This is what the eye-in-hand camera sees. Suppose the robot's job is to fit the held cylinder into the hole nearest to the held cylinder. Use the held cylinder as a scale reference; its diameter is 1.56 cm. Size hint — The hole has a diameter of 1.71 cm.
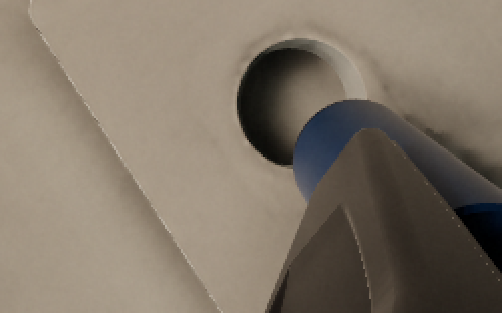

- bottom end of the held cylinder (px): (353, 159)
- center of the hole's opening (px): (302, 103)
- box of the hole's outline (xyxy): [237, 39, 364, 167]
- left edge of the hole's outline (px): (237, 103)
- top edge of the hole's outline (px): (302, 38)
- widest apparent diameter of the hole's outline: 129 px
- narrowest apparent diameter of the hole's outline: 127 px
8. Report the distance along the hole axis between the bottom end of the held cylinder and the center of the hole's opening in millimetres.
Can't tell exactly from nearly end-on: roughly 0 to 14 mm. A look from the side would help.
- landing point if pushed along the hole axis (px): (343, 158)
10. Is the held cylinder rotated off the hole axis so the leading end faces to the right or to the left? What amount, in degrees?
Hard to tell from this view: probably between 21° left and 9° right. A closer look or another angle would help.
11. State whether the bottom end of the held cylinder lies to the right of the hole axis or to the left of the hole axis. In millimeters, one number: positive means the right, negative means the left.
5.5
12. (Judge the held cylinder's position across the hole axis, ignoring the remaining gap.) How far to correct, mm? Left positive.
5.5 mm
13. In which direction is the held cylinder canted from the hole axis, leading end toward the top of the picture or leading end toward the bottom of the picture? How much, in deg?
Can't tell exactly from this view: probably between 35° up and 5° up. I'd look again from closer, or from another side.
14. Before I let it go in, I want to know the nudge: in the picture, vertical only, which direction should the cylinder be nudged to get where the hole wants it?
Up
